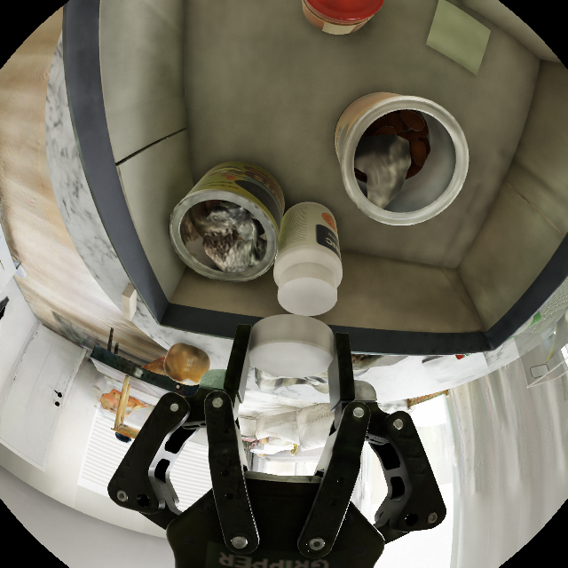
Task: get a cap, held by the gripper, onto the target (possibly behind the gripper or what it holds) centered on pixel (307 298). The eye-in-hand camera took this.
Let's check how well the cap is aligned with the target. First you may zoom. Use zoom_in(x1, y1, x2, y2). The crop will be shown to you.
zoom_in(220, 240, 380, 400)
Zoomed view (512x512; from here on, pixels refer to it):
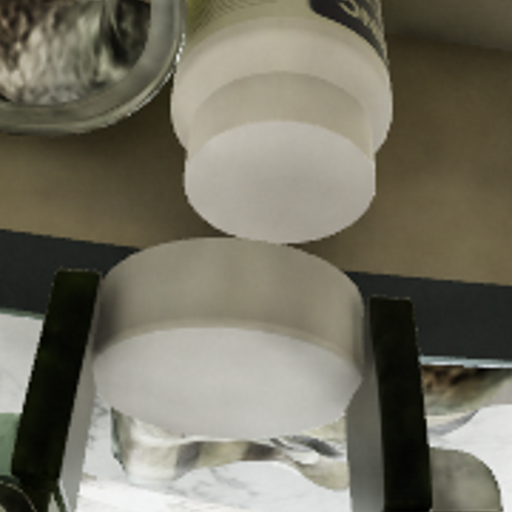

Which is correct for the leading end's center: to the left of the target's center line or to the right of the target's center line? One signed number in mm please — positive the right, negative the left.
-8.4

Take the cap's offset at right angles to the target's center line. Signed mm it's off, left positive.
8.4 mm

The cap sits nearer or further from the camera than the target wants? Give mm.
Nearer, 8.0 mm.

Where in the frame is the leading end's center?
(229,312)

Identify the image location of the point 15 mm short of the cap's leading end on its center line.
(224,388)

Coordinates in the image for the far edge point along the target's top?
(275,244)

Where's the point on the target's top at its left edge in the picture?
(183,183)

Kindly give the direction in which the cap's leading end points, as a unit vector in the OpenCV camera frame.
[0.08, -0.73, 0.67]

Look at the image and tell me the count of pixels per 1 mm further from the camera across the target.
3.0

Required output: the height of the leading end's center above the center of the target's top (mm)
36.1 mm

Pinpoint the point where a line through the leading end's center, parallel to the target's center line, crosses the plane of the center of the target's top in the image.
(240,161)

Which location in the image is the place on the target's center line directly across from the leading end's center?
(275,336)

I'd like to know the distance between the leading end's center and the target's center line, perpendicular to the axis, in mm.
11.6 mm
